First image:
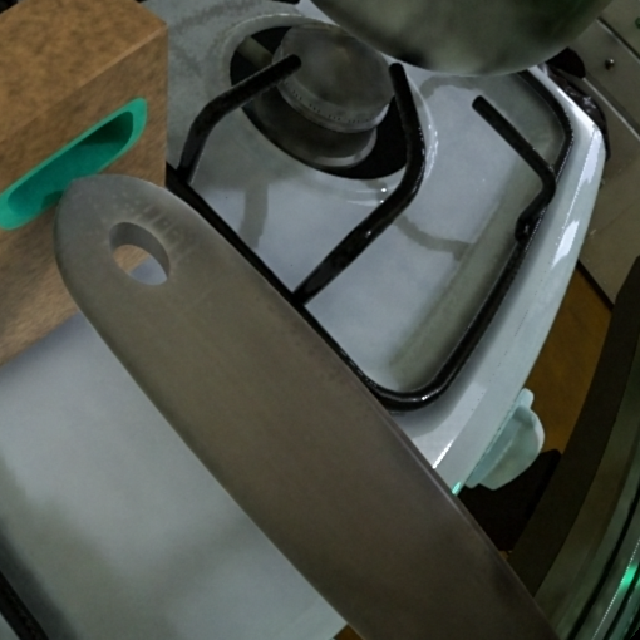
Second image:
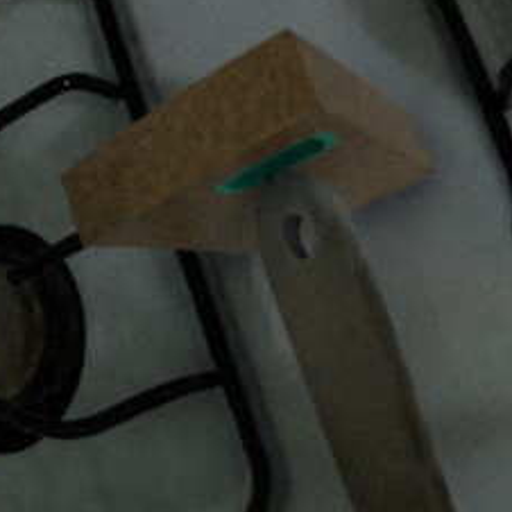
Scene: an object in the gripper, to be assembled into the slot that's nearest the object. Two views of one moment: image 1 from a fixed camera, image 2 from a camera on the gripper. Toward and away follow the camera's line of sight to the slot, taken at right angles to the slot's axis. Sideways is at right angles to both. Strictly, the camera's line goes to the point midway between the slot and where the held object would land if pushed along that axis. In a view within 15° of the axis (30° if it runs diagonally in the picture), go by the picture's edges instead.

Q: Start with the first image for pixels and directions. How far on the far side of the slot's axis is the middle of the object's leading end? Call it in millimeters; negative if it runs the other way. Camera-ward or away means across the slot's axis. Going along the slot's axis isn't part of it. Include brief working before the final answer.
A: The first image: leading end at (75, 191), slot at (74, 166)
The second image: leading end at (282, 175), slot at (276, 164)
Let g be the gap along the axis, d the offset away from the first image's camera, and s the offset to the right in the first image
s ≈ -2.5 mm
In the first image it looks 3.2 mm out along the axis: 0.88 g + 0.47 d + 0.01 s = 3.2
In the second image it looks 0.5 mm across the axis (right is positive): 0.57 d + 0.82 s = 0.5
Solving: g = 1.3 mm, d = 4.5 mm
Answer: 4.5
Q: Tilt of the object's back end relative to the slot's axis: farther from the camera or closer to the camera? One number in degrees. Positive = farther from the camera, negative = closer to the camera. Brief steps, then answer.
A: If it were straight, the object would be seen about 64° from end-on
It's seen about 63° from end-on
Its back end leans 64 - 63 = 1° closer to the camera, so its leading end points farther from the camera
Answer: -1
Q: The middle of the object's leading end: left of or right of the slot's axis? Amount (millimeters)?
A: left, 2.5 mm
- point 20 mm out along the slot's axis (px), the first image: (157, 258)
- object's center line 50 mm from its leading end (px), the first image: (289, 432)
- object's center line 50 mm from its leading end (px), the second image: (355, 374)
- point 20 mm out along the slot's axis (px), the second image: (306, 243)
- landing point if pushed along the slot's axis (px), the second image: (280, 170)
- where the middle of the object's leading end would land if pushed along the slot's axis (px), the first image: (71, 186)
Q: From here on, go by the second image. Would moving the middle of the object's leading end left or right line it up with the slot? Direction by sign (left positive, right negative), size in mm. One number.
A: 0.5
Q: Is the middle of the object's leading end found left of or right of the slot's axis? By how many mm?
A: right, 0.5 mm
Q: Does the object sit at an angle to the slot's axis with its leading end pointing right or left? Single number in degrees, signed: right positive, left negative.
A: 0
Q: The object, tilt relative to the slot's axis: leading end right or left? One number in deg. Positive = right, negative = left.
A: 0
